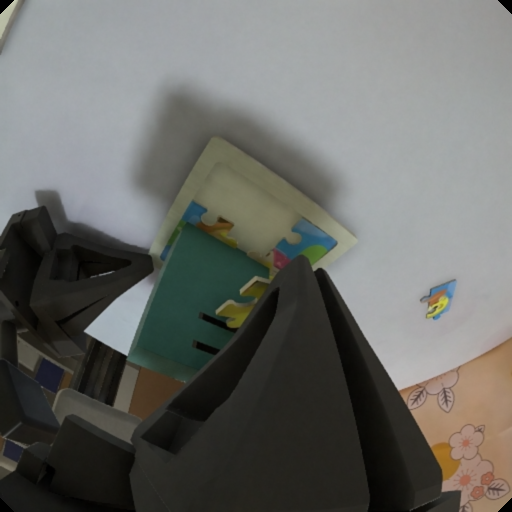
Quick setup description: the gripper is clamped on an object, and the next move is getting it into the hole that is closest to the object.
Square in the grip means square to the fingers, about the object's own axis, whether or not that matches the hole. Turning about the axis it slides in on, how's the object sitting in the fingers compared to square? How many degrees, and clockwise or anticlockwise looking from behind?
25 degrees anticlockwise
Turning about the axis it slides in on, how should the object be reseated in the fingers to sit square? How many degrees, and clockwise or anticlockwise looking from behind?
25 degrees clockwise
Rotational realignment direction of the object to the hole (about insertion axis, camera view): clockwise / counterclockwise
clockwise
